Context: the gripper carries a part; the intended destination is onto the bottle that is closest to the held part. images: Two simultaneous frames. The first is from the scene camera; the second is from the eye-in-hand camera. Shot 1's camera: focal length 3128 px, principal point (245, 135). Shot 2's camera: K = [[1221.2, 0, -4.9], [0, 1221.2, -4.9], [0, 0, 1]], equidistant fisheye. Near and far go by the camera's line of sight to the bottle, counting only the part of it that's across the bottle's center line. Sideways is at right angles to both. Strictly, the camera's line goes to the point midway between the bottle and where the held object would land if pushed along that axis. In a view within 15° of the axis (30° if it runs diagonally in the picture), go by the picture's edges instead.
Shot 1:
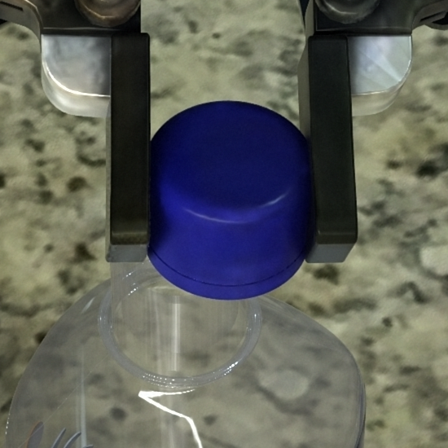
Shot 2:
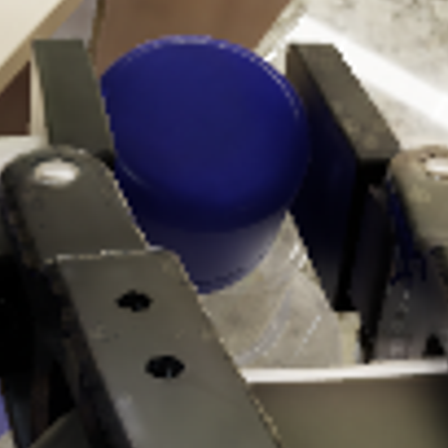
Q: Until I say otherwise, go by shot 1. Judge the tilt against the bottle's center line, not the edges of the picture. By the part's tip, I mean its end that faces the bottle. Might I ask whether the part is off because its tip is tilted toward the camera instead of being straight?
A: Yes
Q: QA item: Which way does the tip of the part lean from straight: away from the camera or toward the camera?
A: The tip leans 2° toward the camera.
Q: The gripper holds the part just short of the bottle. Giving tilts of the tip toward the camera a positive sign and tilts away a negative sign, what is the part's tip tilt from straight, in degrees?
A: +2°
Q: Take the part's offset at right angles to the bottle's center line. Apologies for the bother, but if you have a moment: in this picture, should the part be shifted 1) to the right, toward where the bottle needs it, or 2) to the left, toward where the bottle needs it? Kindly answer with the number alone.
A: 2
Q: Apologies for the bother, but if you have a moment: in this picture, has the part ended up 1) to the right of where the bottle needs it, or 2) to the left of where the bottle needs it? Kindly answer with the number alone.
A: 1
